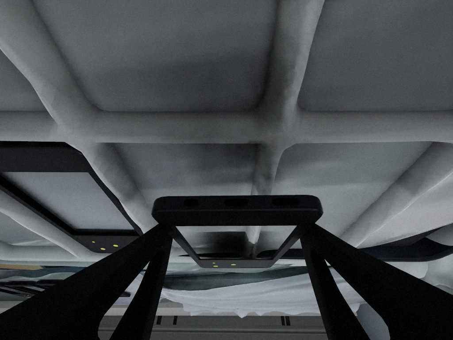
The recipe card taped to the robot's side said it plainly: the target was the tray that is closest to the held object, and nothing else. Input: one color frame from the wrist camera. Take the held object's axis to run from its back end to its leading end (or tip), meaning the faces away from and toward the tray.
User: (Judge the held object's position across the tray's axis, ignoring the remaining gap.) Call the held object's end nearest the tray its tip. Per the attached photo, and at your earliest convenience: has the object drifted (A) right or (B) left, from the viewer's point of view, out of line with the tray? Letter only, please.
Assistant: A
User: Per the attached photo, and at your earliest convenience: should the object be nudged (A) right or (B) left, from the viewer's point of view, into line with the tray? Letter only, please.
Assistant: B
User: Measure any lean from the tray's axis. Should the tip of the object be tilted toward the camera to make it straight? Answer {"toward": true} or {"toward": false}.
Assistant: {"toward": false}
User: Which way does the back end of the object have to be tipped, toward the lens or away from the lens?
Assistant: Toward the lens
